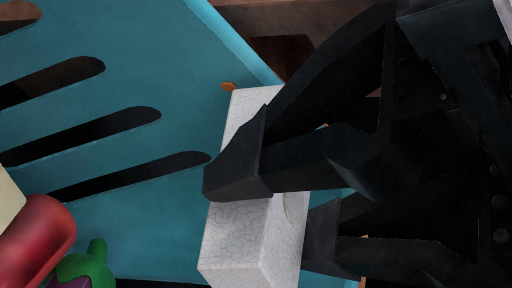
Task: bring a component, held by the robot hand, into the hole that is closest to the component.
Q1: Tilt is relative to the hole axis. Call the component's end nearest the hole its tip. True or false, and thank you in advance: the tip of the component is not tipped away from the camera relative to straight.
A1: False
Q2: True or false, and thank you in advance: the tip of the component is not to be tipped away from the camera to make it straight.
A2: True
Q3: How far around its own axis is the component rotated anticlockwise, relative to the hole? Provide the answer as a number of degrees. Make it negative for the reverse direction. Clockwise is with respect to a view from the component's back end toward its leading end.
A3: -2
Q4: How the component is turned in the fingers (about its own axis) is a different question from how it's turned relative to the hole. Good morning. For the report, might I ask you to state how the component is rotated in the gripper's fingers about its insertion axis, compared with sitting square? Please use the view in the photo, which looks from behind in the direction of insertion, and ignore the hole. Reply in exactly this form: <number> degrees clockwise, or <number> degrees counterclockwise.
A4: 12 degrees clockwise
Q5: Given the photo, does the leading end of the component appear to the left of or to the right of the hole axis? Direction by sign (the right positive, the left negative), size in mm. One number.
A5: -2.4
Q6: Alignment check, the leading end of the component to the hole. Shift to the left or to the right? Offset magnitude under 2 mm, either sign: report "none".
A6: Right
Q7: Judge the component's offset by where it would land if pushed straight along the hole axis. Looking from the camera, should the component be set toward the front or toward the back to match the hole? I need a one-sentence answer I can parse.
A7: It should be set toward the front.
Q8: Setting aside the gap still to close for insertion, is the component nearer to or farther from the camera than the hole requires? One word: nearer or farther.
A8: farther
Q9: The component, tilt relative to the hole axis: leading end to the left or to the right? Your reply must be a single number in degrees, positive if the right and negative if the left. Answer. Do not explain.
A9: -2
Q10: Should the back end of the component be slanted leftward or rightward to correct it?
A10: It should be slanted leftward.
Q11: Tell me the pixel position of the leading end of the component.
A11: (276, 114)
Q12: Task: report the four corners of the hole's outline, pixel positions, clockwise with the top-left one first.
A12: (248, 37), (306, 33), (337, 85), (283, 87)
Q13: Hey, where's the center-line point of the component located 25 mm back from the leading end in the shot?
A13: (265, 175)
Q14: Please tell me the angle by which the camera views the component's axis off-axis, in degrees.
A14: 55
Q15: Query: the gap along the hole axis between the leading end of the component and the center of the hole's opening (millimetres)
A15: 20.4
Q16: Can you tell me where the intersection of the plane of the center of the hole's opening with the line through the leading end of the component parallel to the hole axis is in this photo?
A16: (286, 64)
